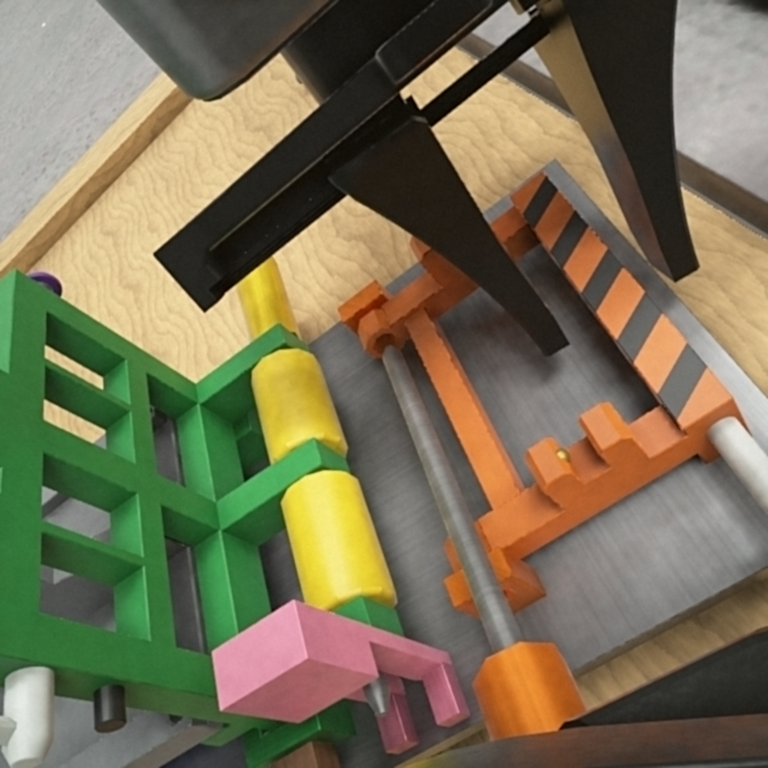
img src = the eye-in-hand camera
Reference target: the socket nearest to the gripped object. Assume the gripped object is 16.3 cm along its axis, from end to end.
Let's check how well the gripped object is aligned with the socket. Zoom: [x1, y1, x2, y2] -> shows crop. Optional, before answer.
[330, 310, 440, 420]
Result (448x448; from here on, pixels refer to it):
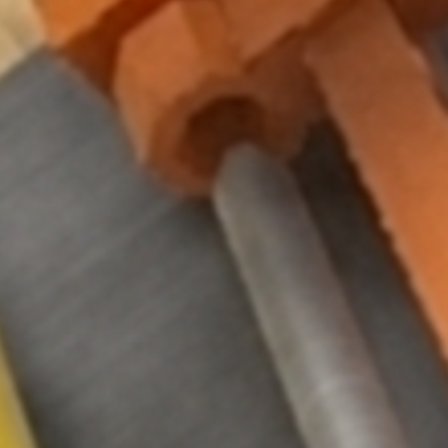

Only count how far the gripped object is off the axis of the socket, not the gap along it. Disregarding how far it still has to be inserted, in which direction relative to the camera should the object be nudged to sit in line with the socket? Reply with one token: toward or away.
away

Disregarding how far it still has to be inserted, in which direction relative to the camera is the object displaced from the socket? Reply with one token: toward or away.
toward

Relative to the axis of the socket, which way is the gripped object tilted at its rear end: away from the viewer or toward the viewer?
toward

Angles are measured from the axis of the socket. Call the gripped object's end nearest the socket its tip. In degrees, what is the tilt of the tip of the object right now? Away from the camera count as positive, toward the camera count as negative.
+15°

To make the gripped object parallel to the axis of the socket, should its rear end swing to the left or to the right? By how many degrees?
1° right
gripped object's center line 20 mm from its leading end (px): [297, 298]
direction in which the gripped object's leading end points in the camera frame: [-0.19, -0.54, 0.82]
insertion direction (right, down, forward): [-0.29, -0.70, 0.65]
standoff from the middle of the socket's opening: 0.005 m
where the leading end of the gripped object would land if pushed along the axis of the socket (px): [222, 114]
